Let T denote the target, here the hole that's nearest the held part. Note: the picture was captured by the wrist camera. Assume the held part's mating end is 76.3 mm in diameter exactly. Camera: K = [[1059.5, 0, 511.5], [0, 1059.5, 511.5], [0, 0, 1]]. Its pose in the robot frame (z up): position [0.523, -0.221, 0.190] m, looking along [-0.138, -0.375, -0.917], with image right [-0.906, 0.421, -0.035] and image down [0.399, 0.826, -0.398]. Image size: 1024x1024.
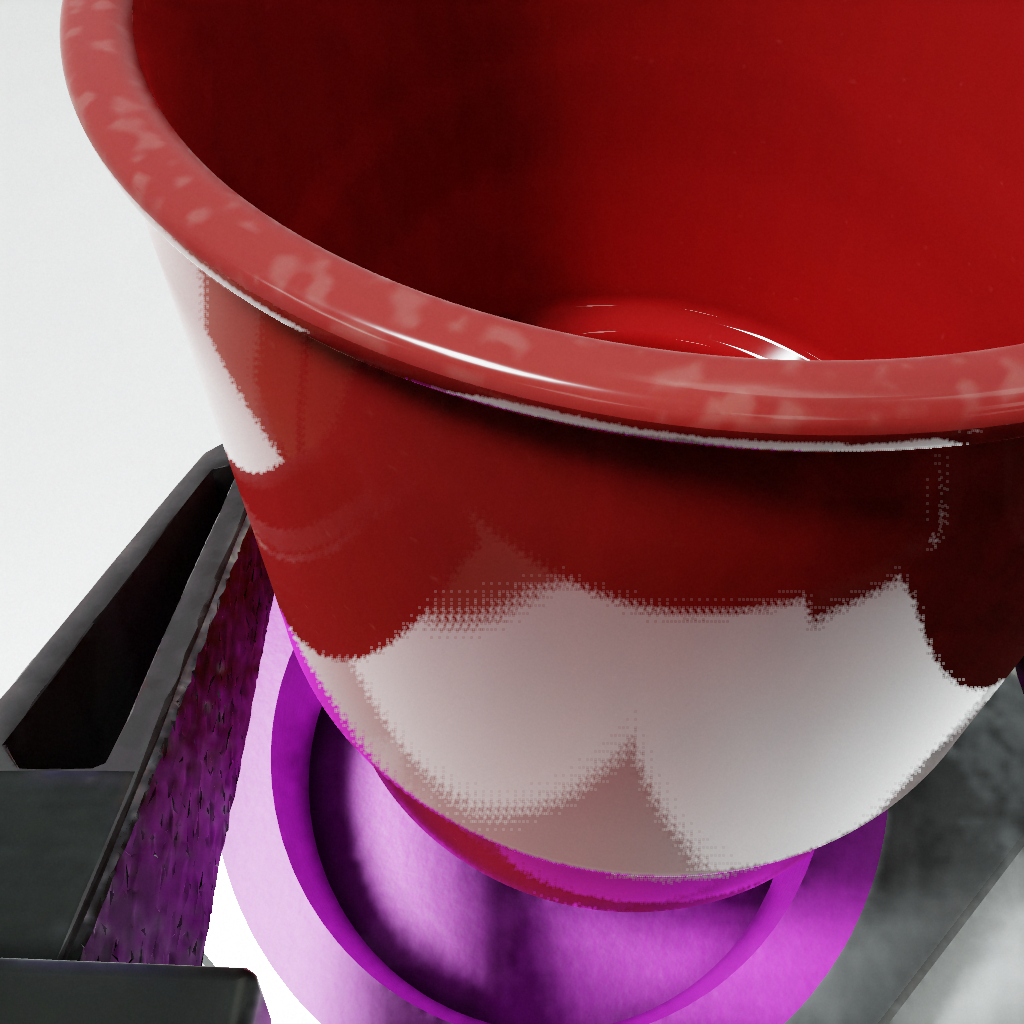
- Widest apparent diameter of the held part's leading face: 542 px
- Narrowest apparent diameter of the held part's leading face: 468 px

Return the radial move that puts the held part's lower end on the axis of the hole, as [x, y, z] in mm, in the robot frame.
[11.6, 3.7, 0.0]

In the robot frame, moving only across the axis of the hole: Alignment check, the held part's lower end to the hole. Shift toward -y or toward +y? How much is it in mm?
+y, 3.7 mm

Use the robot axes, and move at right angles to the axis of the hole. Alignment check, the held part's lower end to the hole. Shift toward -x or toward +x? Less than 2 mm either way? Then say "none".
+x
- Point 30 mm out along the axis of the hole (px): (545, 677)
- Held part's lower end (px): (614, 643)
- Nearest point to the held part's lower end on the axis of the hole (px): (546, 707)
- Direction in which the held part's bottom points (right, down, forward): [0.00, 0.60, 0.80]
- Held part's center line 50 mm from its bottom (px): (657, 366)

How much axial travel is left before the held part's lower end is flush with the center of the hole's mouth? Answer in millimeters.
Can't tell exactly from nearly end-on: probably 6 to 22 mm. A look from the side would settle it.

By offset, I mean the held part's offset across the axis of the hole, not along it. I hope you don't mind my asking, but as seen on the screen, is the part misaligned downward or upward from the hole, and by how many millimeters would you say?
Upward, 8.3 mm

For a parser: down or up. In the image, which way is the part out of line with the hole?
up
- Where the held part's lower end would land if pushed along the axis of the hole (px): (608, 673)

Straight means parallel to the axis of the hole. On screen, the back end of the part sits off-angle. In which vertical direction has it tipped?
Up
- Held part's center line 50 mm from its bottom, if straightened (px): (645, 477)
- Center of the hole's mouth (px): (546, 732)
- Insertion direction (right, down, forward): [0.04, 0.40, 0.92]

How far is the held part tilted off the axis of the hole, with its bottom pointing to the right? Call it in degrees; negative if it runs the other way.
-2

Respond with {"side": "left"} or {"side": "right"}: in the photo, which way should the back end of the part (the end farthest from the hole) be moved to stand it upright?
{"side": "left"}
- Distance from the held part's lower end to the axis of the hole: 12.2 mm
